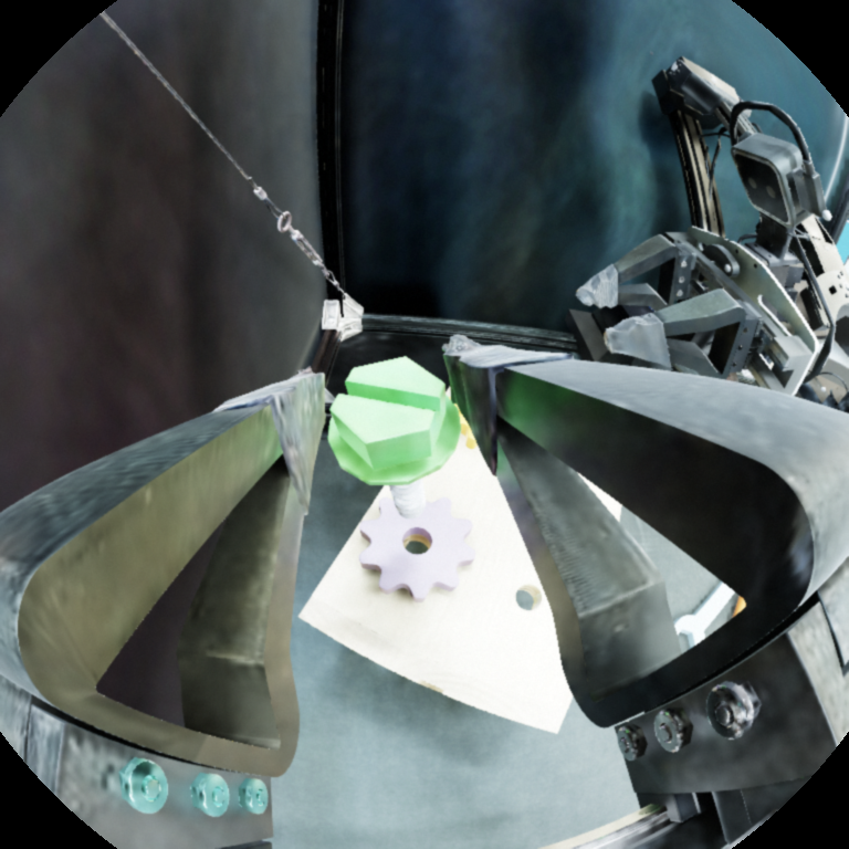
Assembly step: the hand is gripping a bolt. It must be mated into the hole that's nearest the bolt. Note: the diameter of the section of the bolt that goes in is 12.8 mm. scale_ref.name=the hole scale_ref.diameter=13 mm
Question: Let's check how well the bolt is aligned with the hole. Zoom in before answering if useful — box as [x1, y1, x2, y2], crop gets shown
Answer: [310, 400, 490, 580]
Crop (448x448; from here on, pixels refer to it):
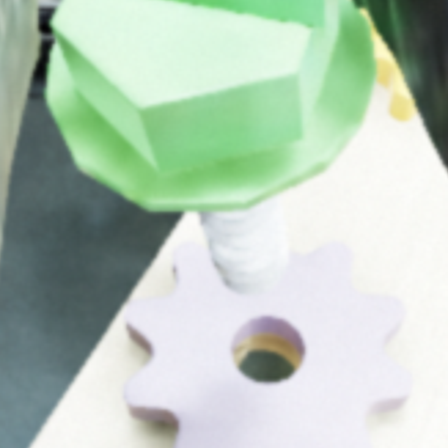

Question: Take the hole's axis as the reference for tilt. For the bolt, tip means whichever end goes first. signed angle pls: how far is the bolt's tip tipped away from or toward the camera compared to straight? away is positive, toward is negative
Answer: +4°

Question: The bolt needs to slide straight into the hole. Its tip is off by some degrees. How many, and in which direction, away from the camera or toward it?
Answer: 4 degrees, away from the camera.

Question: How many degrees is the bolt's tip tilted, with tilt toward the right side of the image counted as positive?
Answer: 7°

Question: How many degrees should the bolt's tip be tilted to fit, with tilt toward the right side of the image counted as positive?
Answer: -7°
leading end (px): (251, 262)
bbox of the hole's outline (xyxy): [231, 315, 304, 383]
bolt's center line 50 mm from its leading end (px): (206, 55)
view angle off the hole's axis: 22°
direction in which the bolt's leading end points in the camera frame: [0.06, 0.60, 0.80]
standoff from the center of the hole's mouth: 35 mm
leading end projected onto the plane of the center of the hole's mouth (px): (245, 349)
